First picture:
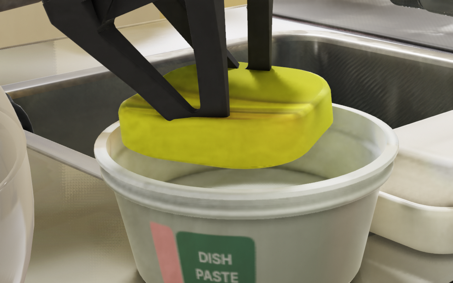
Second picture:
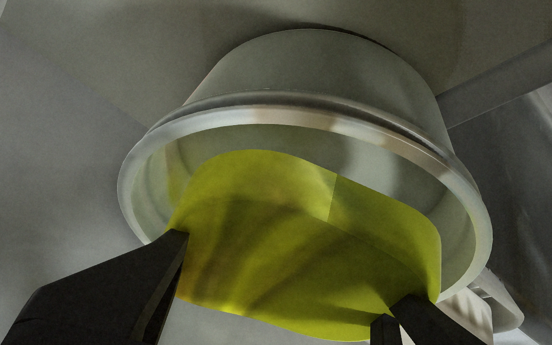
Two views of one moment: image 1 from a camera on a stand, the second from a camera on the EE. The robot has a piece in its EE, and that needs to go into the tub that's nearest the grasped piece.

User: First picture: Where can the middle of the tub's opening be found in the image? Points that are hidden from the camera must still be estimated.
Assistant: x=246, y=138
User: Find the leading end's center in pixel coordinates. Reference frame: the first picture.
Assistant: x=232, y=133
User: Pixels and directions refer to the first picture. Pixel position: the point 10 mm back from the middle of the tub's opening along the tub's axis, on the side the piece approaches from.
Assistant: x=246, y=116
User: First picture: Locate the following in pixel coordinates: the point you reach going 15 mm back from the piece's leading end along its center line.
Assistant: x=231, y=99
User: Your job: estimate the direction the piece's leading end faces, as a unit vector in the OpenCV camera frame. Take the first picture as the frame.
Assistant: [0.03, 0.94, 0.33]
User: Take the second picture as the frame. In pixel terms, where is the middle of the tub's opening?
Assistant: x=297, y=240
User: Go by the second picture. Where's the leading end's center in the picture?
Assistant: x=295, y=237
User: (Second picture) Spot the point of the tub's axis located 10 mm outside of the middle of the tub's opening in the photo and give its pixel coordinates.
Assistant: x=293, y=265
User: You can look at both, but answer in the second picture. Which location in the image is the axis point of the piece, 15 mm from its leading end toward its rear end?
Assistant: x=289, y=276
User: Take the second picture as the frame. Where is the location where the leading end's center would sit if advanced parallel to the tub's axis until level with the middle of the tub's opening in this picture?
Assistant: x=296, y=231
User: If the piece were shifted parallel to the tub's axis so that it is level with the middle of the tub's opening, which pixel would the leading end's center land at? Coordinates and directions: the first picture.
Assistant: x=232, y=138
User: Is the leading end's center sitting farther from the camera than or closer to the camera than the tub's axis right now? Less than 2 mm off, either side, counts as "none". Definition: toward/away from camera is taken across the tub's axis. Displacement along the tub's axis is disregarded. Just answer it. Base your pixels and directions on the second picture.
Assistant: closer
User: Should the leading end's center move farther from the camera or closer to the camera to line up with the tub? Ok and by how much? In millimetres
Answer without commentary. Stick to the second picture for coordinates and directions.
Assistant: 6.1 mm farther
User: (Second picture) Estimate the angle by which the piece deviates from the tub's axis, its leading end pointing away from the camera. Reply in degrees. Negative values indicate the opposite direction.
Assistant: +1
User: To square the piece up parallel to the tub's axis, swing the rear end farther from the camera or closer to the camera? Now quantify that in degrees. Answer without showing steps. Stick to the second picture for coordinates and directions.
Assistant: 1° farther
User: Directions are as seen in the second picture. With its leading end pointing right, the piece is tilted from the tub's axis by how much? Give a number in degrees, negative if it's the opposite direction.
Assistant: +1
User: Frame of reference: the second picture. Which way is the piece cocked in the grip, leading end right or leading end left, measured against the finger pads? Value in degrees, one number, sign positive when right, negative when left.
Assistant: +1
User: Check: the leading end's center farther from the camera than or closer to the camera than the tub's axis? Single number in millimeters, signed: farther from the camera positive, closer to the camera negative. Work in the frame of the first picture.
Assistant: -0.2
